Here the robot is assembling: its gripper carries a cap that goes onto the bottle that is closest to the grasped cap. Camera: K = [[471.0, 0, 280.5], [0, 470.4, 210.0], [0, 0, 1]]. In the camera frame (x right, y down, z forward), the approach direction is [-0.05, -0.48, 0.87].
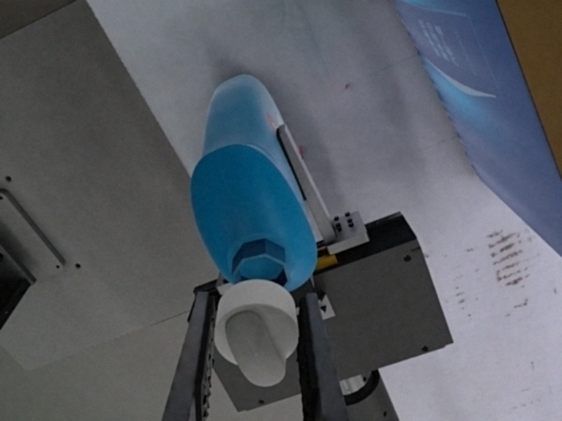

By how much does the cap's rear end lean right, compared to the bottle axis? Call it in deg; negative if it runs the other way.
0
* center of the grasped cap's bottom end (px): (256,310)
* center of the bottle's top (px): (261,278)
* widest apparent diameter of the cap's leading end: 77 px
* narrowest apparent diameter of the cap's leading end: 59 px
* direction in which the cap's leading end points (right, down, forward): [-0.04, -0.48, 0.88]
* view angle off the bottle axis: 37°
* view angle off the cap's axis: 41°
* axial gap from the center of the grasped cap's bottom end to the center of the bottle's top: 19.3 mm
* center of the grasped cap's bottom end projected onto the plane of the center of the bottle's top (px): (256,281)
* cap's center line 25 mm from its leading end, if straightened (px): (256,356)
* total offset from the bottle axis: 2.7 mm
